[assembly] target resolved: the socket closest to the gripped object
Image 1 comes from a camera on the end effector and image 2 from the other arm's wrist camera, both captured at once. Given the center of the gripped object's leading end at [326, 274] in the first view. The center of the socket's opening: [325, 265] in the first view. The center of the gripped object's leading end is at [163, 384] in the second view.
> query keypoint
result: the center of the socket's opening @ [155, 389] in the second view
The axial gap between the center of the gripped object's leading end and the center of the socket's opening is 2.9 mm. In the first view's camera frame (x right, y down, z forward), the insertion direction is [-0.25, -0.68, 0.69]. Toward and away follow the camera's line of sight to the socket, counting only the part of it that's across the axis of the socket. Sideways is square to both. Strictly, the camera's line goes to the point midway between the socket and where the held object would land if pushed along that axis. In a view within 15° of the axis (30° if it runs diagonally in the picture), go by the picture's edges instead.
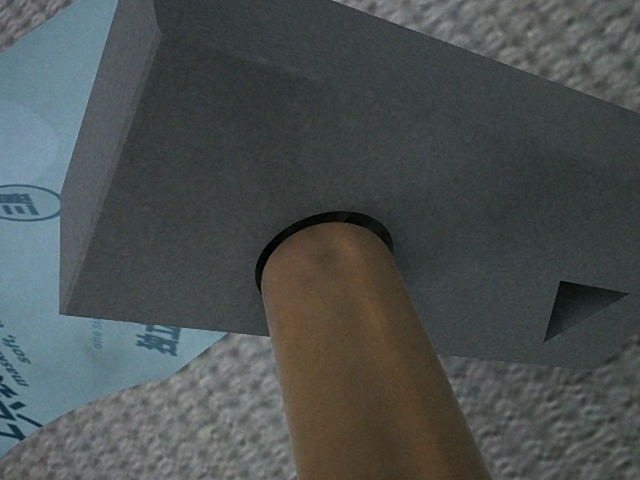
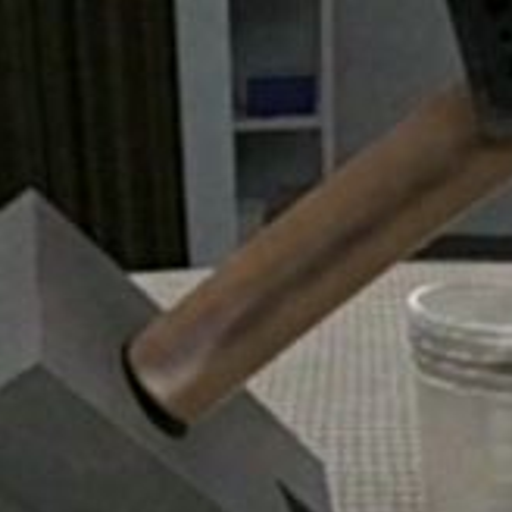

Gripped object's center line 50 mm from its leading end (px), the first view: [386, 463]
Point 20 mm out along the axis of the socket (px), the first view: [350, 336]
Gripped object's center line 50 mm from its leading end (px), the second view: [304, 267]
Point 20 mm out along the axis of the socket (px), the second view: [216, 354]
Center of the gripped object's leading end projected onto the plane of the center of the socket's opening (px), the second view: [154, 389]
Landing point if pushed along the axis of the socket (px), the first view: [323, 265]
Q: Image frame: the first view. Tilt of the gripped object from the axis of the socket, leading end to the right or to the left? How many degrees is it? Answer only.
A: Right, 1°
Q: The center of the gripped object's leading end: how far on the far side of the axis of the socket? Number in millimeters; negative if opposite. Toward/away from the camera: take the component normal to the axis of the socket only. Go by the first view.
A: 0
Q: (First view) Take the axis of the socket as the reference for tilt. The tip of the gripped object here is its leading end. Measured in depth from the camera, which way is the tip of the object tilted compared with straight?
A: Away from the camera
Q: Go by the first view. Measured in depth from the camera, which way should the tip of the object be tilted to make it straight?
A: Toward the camera
